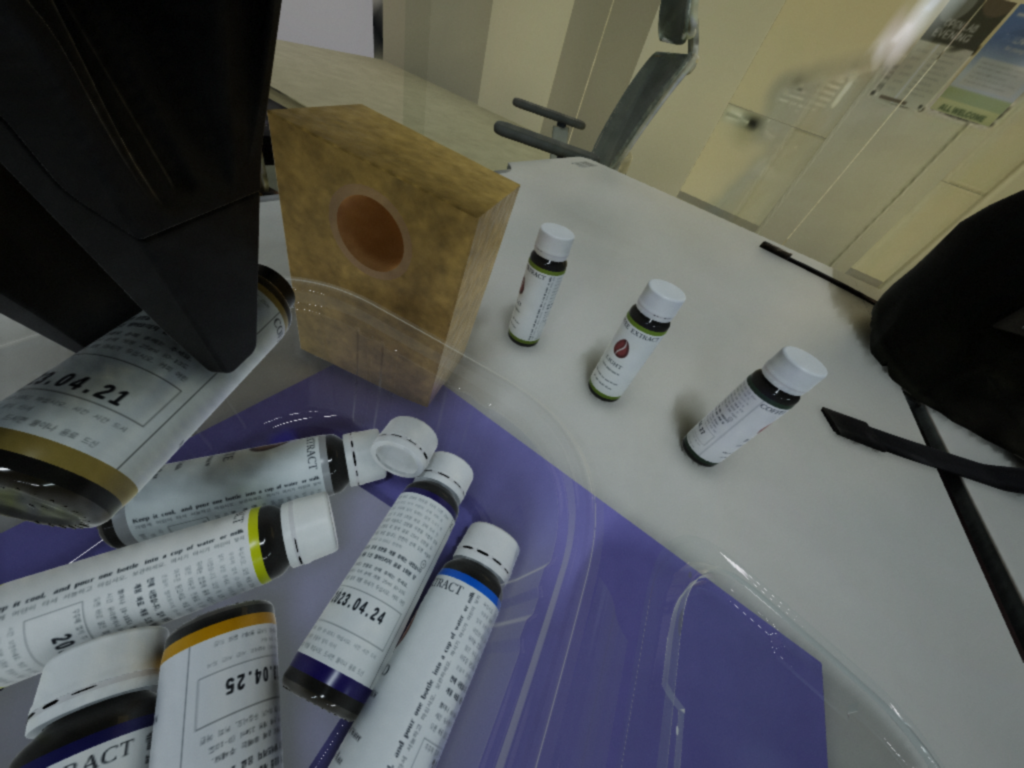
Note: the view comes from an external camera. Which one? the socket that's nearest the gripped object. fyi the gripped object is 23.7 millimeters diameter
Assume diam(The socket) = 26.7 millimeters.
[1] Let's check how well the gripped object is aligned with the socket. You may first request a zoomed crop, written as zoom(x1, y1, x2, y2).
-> zoom(0, 90, 540, 630)
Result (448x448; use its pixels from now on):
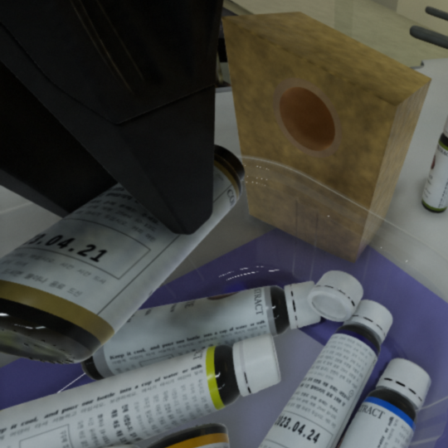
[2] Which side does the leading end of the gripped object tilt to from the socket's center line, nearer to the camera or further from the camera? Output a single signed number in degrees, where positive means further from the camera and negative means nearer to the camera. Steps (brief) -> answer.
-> If it were straight, the gripped object would be seen about 57° from end-on
It's seen about 48° from end-on
Its back end leans 57 - 48 = 9° nearer to the camera, so its leading end points further from the camera
Final answer: +9
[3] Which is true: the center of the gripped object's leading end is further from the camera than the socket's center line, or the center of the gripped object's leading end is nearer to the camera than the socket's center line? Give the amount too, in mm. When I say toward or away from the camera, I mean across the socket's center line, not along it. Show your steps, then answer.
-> Leading end at (222, 164), socket at (307, 121)
Gap along the axis ≈ 35.5 mm
Pushed straight in, it lands at (284, 131)
Its miss has a component of 25.1 px further from the camera
Scale that way ≈ 1.63 px/mm
Offset = 25.1 / 1.63 = 15.4 mm
Final answer: Further, 15.4 mm
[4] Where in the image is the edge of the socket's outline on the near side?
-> (328, 109)
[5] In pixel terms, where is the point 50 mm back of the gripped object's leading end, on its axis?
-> (100, 266)
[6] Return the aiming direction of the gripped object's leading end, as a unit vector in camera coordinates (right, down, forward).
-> [0.08, -0.70, 0.71]
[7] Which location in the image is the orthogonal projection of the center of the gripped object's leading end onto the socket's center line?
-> (246, 153)
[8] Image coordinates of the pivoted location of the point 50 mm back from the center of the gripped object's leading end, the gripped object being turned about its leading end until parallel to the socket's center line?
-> (56, 252)
